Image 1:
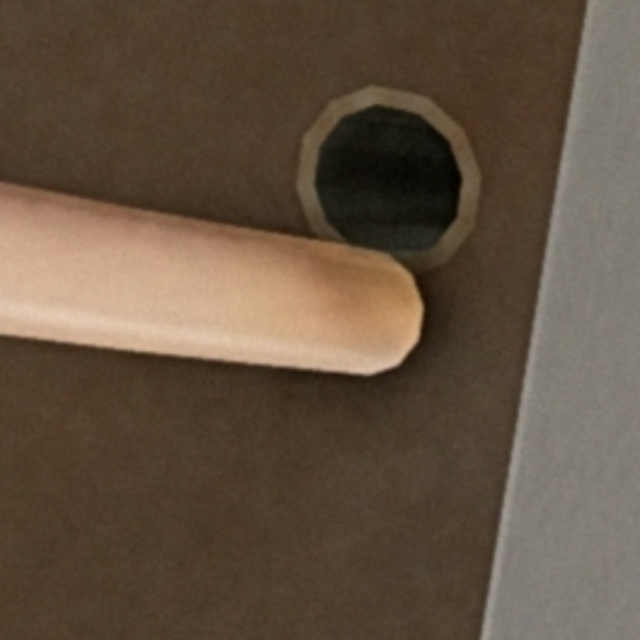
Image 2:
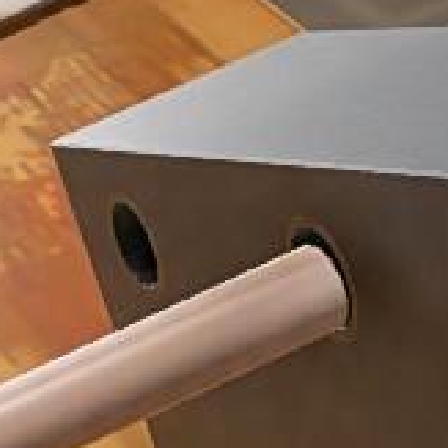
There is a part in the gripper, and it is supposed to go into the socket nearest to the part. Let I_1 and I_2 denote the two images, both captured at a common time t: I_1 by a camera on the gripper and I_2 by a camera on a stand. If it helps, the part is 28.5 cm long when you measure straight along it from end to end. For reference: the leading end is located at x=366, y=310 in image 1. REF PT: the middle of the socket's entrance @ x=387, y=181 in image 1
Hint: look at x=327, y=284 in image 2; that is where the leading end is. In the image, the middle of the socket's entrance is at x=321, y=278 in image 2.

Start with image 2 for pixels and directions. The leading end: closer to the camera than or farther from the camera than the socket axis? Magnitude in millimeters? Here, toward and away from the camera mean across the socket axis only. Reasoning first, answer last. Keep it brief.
Image 2: leading end at x=327, y=284, socket at x=321, y=278
Image 1: leading end at x=366, y=310, socket at x=387, y=181
Let g be the gap along the axis, d the offset away from image 2's camera, and s the offset downward in image 2
s ≈ 0.9 mm
In image 2 it looks -0.3 mm out along the axis: 0.91 g + 0.42 d = -0.3
In image 1 it looks 9.1 mm across the axis (down is positive): -0.99 d + 0.17 s = 9.1
Solving: g = 3.8 mm, d = -9.0 mm
So: closer, 9.0 mm
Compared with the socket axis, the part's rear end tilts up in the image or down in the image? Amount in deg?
up, 1°
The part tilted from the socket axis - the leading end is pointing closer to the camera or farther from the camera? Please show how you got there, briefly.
Leading end at x=327, y=284
30 mm back along its center line: x=63, y=400
If it were straight, that would be at x=69, y=405
The difference has a component of 4.6 px farther from the camera
At about 3.11 px/mm, that's 4.6 / 3.11 = 1.5 mm
Its rear end leans asin(1.5 / 30) = 3° that way, so its leading end points closer to the camera
So: closer
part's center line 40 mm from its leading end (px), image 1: x=98, y=276
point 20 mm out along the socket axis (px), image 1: x=262, y=171
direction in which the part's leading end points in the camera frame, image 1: [0.50, 0.22, 0.84]
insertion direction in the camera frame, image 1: [0.51, 0.16, 0.84]
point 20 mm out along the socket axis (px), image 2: x=158, y=354
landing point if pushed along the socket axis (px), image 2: x=360, y=269
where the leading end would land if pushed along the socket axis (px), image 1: x=389, y=310
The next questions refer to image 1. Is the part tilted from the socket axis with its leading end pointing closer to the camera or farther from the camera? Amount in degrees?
farther, 1°
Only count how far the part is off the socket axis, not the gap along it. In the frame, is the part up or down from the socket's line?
It's down from the line in the frame.
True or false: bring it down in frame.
False
